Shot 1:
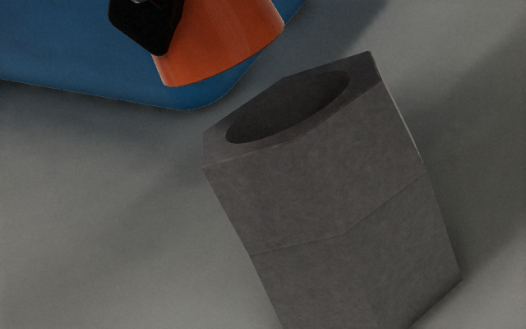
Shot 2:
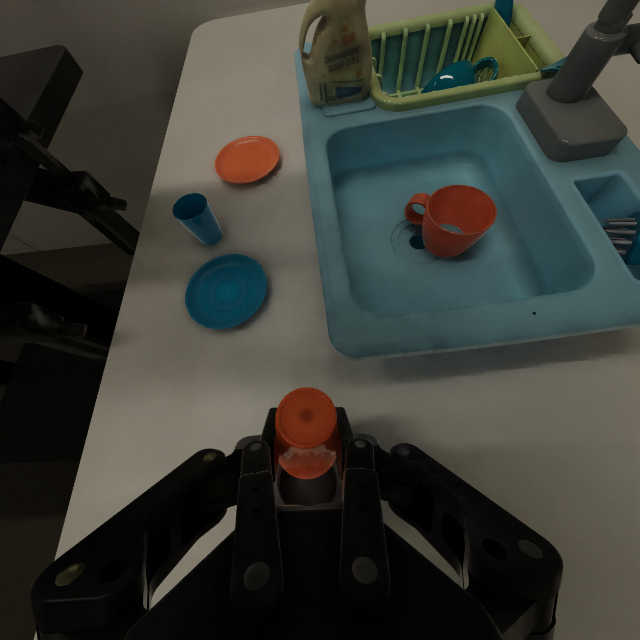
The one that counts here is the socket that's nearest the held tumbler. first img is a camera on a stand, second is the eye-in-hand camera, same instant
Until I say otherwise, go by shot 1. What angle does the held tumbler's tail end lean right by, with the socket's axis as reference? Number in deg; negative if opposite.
1
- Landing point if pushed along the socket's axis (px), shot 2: (307, 451)
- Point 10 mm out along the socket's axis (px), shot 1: (272, 77)
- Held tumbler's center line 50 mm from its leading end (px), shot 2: (306, 417)
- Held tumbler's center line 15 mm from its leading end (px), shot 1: (201, 9)
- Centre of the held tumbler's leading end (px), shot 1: (223, 53)
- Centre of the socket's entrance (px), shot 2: (307, 476)
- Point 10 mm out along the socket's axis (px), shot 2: (307, 473)
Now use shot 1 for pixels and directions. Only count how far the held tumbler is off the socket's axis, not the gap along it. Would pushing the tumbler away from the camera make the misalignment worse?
Yes
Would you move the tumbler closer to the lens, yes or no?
Yes
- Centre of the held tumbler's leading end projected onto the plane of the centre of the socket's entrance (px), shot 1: (254, 111)
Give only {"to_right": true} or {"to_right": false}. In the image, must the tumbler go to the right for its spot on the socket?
{"to_right": true}
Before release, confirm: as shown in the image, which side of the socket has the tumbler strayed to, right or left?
Left
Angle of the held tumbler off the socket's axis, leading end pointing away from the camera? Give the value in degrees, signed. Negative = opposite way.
1
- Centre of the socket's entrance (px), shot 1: (287, 106)
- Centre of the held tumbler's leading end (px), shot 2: (307, 442)
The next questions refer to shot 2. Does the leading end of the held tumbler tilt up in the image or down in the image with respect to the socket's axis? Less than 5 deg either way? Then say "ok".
ok
